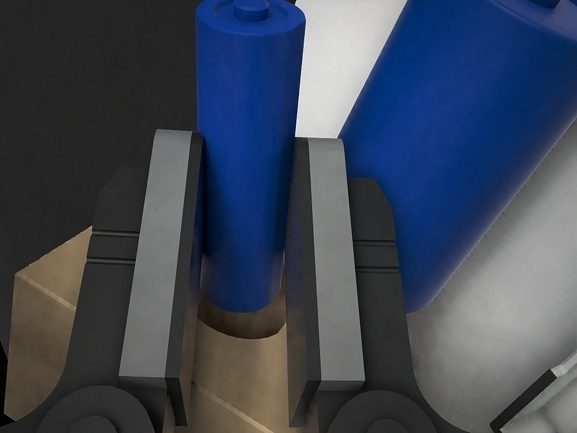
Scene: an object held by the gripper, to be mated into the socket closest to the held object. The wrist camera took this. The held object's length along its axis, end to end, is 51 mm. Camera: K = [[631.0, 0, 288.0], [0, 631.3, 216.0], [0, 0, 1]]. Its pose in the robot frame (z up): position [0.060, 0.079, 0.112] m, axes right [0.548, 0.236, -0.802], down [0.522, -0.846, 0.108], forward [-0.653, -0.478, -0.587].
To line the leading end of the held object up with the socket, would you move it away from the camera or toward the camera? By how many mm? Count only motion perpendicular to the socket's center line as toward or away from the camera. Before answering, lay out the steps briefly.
Leading end at (240, 286), socket at (238, 297)
Gap along the axis ≈ 2.8 mm
Pushed straight in, it lands at (236, 297)
Its miss has a component of 0.4 px toward the camera
Scale that way ≈ 3.73 px/mm
Offset = 0.4 / 3.73 = 0.1 mm
Final answer: away, 0.1 mm

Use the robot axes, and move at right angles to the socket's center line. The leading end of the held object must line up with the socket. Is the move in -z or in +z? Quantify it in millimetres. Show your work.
Move right ≈ 0.4 mm, along [0.67, -0.08, -0.74]
Move away from the camera ≈ 0.1 mm, along [-0.74, 0.08, -0.67]
z: 0.4 × -0.74 + 0.1 × -0.67 = -0.4 mm
Final answer: -z, 0.4 mm

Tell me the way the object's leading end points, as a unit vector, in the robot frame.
[-0.04, -0.97, -0.22]

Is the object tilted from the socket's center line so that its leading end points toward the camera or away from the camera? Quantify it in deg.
away, 6 degrees

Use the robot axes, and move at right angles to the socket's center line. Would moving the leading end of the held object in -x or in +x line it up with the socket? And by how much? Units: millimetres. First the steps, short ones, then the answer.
Move right ≈ 0.4 mm, along [0.67, -0.08, -0.74]
Move away from the camera ≈ 0.1 mm, along [-0.74, 0.08, -0.67]
x: 0.4 × 0.67 + 0.1 × -0.74 = 0.2 mm
Final answer: +x, 0.2 mm

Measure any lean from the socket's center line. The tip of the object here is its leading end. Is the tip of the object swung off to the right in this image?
Yes.

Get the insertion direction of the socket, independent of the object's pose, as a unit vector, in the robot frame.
[-0.11, -0.99, 0.00]

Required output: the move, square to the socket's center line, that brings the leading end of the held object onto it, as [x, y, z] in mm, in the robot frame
[0.2, 0.0, -0.4]
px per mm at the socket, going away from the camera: 3.7
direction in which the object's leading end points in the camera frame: [-0.07, 0.78, 0.62]
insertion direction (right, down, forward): [-0.30, 0.78, 0.55]
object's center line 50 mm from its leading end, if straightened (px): (334, 17)
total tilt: 13 degrees
